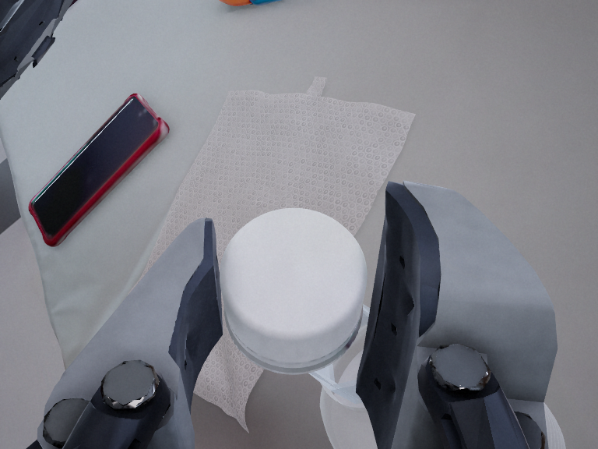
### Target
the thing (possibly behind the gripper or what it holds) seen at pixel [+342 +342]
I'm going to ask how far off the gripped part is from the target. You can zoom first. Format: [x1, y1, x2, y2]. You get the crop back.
[150, 190, 400, 440]
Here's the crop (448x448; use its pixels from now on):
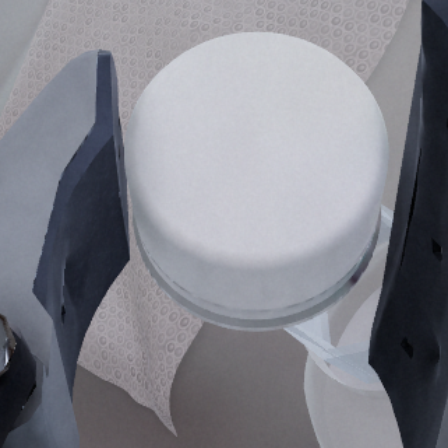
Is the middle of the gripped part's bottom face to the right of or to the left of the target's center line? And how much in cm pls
Right, 0.03 cm
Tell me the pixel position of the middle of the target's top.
[344, 273]
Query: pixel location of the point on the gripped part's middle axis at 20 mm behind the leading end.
[255, 140]
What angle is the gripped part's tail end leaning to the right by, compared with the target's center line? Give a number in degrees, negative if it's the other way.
26
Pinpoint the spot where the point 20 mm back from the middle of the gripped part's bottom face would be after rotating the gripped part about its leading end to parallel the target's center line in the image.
[179, 153]
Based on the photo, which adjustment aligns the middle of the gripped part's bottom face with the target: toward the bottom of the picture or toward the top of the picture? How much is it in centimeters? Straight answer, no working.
Up, 0.01 cm
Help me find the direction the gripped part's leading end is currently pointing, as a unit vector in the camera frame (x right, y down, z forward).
[0.00, 0.51, 0.86]
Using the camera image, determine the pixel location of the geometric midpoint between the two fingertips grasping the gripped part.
[256, 78]
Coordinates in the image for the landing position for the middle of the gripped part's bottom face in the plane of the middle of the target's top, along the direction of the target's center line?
[345, 273]
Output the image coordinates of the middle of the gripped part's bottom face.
[256, 209]
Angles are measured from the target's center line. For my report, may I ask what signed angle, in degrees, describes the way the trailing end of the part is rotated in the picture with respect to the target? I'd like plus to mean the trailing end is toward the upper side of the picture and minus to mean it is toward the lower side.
+2°
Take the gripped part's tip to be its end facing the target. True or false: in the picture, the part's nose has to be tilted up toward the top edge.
True
